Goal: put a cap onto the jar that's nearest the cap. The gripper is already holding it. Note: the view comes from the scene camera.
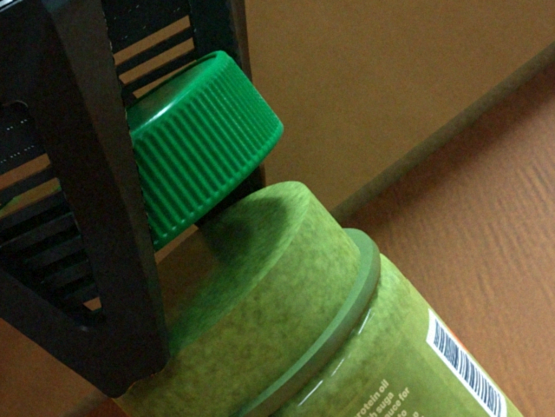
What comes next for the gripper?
Swing the cap's top 5° to the left and 6° toward the viewer, pivoting on its leading end. Then guide it straight on.
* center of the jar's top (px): (197, 278)
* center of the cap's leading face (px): (152, 223)
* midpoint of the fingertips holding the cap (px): (198, 293)
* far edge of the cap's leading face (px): (136, 208)
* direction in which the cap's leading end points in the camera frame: [0.59, 0.79, 0.19]
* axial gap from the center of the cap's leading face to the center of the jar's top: 15.4 mm
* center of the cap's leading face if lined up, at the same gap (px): (149, 225)
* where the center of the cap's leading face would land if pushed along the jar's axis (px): (200, 276)
